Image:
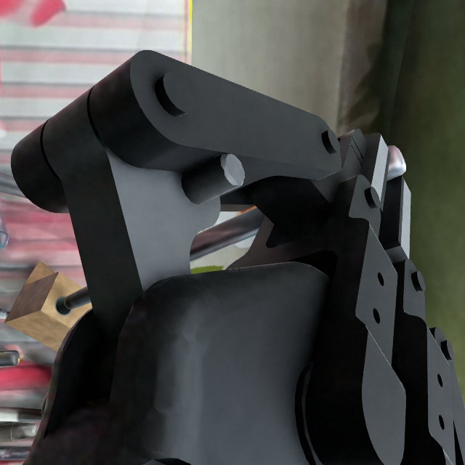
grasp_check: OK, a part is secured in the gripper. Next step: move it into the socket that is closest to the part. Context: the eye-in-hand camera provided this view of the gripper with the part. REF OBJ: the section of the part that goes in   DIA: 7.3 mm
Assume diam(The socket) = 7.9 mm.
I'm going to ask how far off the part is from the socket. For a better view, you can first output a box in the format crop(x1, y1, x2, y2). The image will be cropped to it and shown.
crop(10, 260, 110, 360)
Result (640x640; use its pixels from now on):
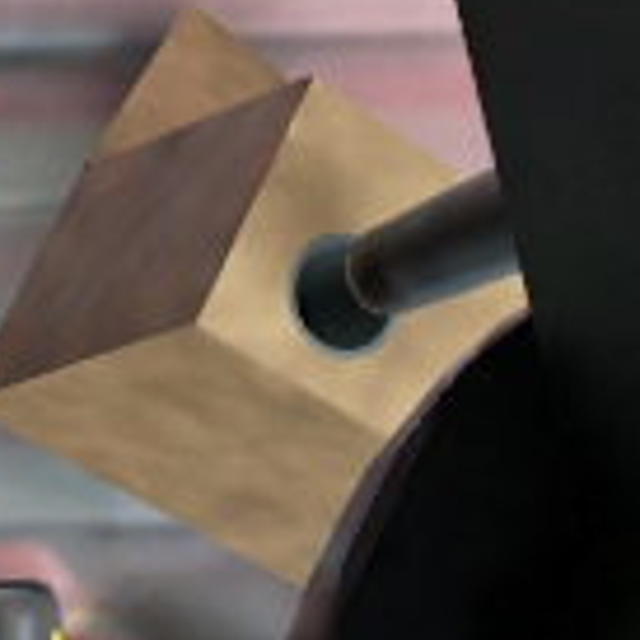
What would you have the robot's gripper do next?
Tilt the part's back end 3° down in the image and 6° towards the camera, pivoting on its leading end. Move the part 1 mm down in the image and 1 mm away from the camera. Then guide it straight in.
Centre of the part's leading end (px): (377, 276)
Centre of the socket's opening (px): (344, 295)
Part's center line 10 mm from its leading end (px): (470, 236)
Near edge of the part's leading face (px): (340, 288)
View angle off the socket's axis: 35°
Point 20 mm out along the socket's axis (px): (513, 238)
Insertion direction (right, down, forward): [-0.78, 0.28, 0.56]
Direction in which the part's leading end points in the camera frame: [-0.81, 0.35, 0.47]
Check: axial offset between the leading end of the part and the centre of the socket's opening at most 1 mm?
No
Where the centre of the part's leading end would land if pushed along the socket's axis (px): (331, 291)
